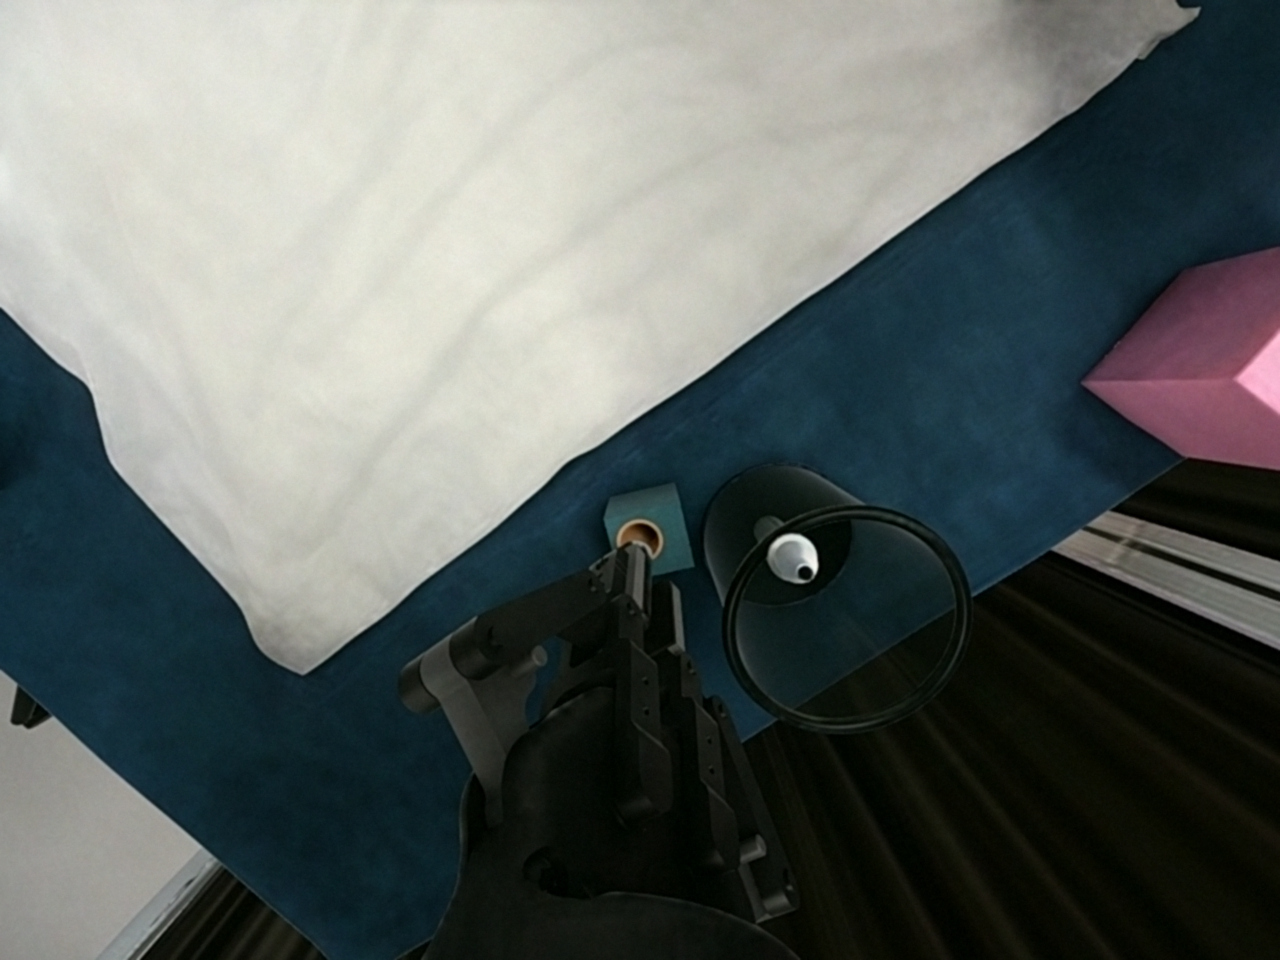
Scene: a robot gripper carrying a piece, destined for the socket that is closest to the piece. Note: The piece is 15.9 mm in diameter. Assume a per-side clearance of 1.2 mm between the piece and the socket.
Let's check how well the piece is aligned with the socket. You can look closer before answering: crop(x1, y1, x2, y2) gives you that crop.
crop(570, 500, 670, 600)
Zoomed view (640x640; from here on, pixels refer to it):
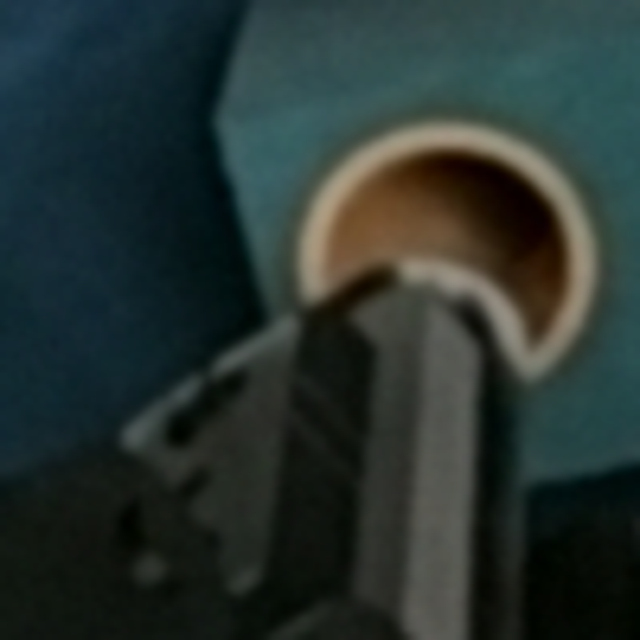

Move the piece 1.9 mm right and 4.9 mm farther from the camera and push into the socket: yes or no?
No. That move goes the wrong way. Swing the piece's back end 14.1 degrees closer to the camera, pivoting on its leading end. Move the piece 1.9 mm right and 4.9 mm closer to the camera. Then guide it straight in.

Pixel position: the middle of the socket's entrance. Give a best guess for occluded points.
[447, 266]

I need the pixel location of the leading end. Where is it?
[417, 351]

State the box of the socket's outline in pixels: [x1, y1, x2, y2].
[322, 146, 571, 383]

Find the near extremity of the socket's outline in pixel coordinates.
[452, 146]

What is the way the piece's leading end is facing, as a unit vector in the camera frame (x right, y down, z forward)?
[0.03, -0.44, 0.90]

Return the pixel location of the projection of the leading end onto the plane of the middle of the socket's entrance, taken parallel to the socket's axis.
[418, 328]

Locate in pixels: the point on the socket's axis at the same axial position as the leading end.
[446, 288]
